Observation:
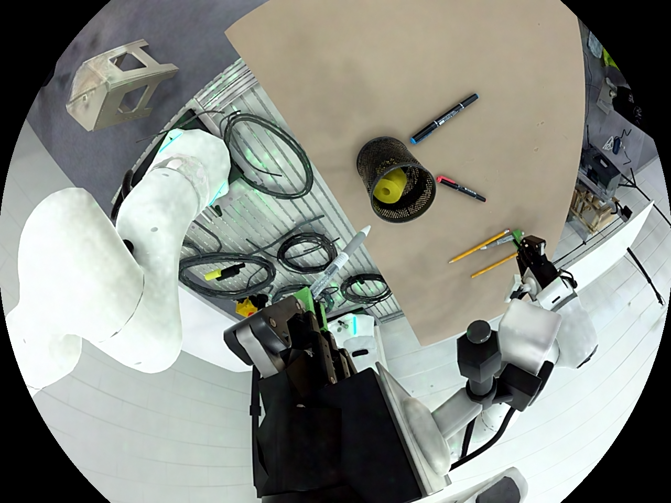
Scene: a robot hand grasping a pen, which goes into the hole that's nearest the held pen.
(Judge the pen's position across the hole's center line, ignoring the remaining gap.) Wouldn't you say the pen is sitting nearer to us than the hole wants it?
No
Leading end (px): [369, 226]
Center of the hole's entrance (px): [385, 191]
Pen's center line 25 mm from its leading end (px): [357, 239]
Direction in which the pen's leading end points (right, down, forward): [0.59, -0.66, 0.47]
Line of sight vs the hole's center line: 42°
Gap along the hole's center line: 61 mm
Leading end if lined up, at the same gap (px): [368, 223]
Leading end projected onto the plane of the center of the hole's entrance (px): [386, 194]
